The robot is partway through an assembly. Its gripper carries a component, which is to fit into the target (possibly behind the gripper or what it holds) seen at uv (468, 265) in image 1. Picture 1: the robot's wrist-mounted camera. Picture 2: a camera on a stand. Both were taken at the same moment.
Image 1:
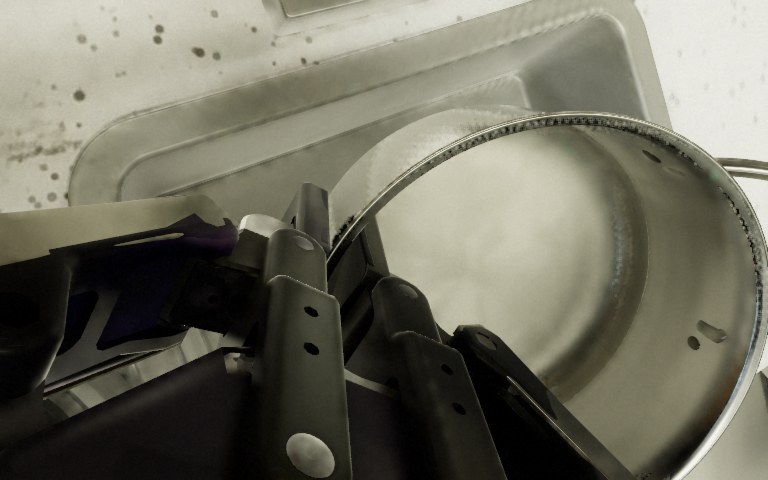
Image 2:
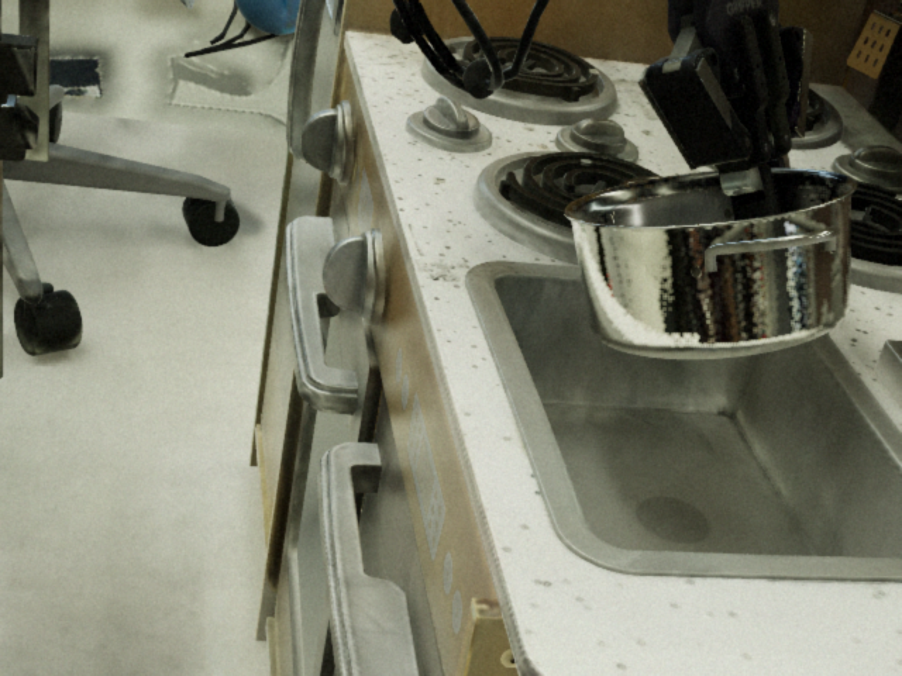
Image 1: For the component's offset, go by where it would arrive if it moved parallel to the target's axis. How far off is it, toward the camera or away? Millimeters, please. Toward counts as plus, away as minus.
+17.4 mm

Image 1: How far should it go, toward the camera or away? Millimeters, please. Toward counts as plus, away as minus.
-17.4 mm

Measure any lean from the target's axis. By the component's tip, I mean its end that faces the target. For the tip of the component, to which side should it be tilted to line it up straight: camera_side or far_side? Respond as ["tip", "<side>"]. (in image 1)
["tip", "camera_side"]

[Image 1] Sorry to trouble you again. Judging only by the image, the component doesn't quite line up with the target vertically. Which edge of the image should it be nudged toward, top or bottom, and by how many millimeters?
Top, 2.6 mm

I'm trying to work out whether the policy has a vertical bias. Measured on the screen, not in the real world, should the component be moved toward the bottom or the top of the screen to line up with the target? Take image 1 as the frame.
Top

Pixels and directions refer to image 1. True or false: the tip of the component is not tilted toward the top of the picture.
False

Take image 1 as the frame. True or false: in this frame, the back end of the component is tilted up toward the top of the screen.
False
